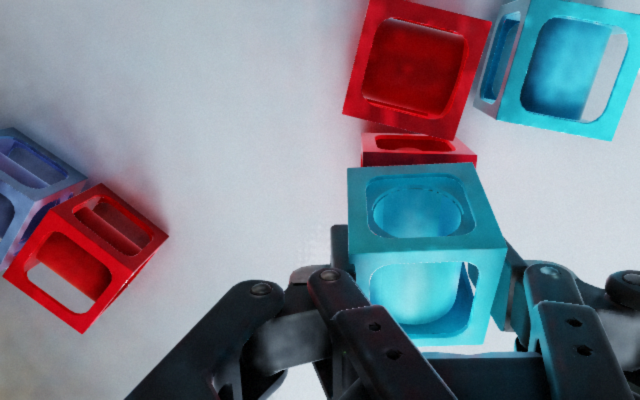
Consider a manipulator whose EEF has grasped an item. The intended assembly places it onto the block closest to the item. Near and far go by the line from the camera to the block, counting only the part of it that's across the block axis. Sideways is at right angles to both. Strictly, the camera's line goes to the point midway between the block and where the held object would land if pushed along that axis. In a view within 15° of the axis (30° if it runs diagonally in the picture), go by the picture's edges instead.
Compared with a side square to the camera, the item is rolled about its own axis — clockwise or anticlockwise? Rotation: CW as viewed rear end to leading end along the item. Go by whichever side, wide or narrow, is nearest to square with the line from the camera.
Clockwise
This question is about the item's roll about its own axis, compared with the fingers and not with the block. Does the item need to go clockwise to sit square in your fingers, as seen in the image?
Yes
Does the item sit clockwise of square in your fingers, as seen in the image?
No
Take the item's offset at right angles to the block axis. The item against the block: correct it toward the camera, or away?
away
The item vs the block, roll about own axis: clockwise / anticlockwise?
Anticlockwise
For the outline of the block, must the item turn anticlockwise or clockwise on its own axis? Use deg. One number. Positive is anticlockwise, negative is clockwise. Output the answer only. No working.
-2
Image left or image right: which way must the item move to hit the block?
Image right
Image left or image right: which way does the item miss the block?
Image left
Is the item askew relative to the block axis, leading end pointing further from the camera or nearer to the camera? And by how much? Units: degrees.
Nearer, 19°
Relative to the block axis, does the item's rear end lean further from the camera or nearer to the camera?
Further
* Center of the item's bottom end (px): (405, 213)
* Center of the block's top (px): (416, 207)
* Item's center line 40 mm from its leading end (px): (424, 292)
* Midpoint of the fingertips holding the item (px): (408, 245)
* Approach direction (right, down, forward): [0.07, -0.31, 0.95]
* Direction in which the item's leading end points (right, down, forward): [0.00, -0.60, 0.80]
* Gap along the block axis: 11 mm
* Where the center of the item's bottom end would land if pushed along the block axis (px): (403, 204)
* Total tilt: 20°
